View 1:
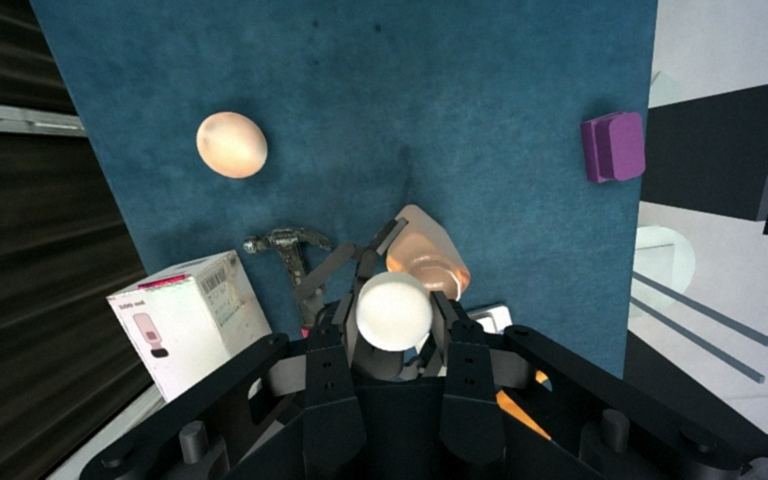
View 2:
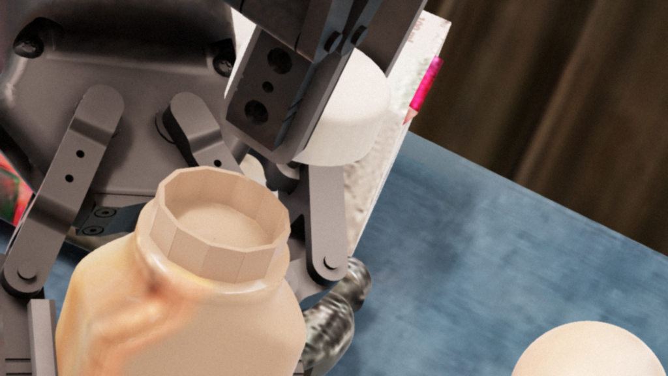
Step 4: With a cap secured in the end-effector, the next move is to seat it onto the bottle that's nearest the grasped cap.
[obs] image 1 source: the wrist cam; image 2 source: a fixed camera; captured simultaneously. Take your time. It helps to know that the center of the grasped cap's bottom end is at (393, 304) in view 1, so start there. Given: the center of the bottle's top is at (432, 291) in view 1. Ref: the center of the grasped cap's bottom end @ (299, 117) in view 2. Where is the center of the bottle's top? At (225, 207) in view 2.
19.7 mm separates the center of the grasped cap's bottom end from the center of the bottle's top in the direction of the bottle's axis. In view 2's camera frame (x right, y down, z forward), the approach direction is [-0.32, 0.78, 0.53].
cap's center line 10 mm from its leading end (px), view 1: (394, 313)
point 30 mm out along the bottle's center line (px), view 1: (438, 317)
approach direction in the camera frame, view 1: [0.06, -0.28, 0.96]
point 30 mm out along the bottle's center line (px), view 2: (259, 111)
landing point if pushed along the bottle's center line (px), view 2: (277, 176)
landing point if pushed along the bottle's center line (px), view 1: (394, 288)
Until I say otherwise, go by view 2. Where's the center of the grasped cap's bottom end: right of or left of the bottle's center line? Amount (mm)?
10 mm right
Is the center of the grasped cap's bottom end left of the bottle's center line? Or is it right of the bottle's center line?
right
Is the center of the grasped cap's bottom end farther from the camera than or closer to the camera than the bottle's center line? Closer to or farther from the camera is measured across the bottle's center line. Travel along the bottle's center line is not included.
farther
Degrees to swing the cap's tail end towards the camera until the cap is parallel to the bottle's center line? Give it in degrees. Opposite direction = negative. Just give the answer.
-3
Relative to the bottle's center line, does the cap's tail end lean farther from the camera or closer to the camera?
closer
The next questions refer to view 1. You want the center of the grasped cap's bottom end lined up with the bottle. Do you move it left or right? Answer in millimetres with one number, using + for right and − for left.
24
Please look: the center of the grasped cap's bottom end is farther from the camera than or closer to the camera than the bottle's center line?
closer
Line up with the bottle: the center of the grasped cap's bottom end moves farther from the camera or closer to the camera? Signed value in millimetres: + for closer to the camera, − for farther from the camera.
-4
